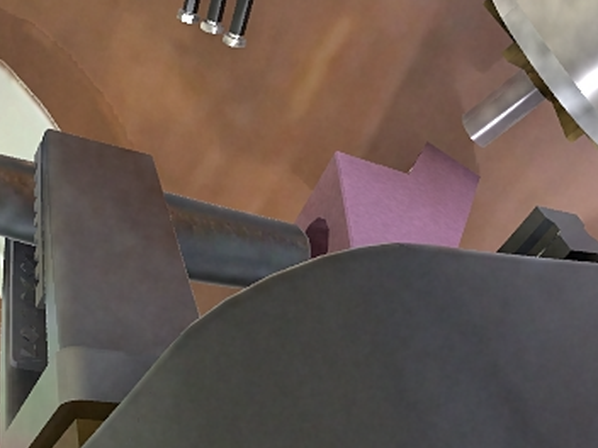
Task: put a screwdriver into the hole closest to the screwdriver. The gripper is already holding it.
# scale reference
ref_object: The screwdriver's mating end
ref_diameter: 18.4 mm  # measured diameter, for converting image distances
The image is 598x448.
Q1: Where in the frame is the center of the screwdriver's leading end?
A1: [294, 259]
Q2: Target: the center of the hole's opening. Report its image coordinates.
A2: [307, 262]
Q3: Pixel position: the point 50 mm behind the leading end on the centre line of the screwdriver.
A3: [102, 220]
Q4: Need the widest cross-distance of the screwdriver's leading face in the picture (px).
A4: 64 px
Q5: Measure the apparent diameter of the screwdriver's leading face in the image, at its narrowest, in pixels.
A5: 37 px
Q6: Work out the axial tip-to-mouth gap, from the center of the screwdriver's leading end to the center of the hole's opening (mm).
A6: 1.9 mm
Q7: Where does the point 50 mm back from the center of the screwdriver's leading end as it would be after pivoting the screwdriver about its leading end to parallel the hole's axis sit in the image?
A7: [99, 198]
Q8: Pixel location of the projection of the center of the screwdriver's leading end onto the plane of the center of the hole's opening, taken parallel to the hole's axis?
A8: [301, 261]
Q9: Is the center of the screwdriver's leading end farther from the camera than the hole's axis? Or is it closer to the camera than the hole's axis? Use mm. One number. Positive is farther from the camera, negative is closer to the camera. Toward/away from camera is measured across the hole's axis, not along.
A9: +4.3
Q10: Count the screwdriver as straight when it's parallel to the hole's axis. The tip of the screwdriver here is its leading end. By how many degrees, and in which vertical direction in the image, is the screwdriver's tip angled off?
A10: 5° up
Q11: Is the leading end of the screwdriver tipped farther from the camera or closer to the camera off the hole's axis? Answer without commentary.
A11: farther
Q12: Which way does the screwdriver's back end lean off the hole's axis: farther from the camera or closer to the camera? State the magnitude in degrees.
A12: closer, 16°
